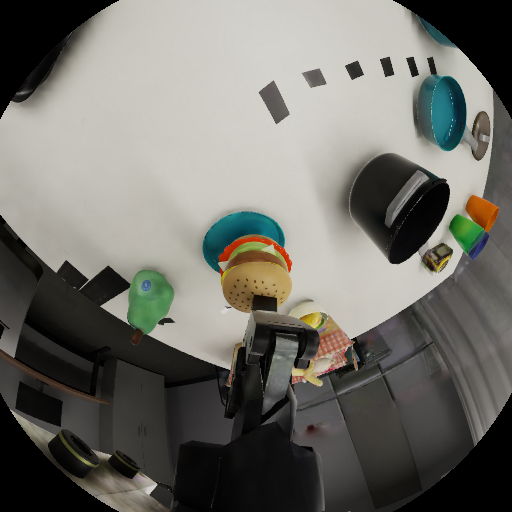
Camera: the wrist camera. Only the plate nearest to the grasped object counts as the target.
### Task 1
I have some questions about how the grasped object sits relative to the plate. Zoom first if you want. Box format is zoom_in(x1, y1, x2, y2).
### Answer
zoom_in(160, 180, 330, 350)
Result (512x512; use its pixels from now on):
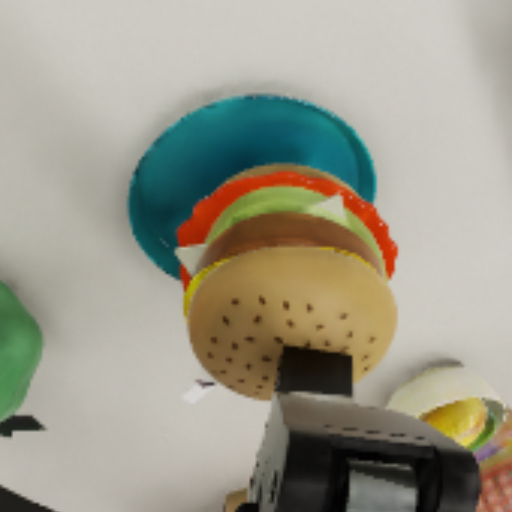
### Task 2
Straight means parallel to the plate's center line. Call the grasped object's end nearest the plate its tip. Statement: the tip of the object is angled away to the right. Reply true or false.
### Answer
true
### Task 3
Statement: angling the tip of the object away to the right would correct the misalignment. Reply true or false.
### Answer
false
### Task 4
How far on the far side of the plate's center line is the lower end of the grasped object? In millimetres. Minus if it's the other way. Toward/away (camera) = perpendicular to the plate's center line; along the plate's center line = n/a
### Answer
+6.9
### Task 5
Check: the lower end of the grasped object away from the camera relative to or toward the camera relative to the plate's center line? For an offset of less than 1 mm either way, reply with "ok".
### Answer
away
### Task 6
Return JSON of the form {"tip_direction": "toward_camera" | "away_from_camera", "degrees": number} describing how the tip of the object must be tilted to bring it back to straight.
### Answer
{"tip_direction": "toward_camera", "degrees": 5}
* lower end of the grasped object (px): (285,239)
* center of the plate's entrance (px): (254,207)
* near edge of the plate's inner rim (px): (227,103)
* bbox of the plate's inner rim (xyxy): [132, 99, 372, 291]
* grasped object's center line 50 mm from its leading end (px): (289,337)
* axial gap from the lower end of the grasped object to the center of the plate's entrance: 14.5 mm
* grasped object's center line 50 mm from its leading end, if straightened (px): (312,342)
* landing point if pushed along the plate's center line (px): (278,215)
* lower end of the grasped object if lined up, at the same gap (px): (260,231)
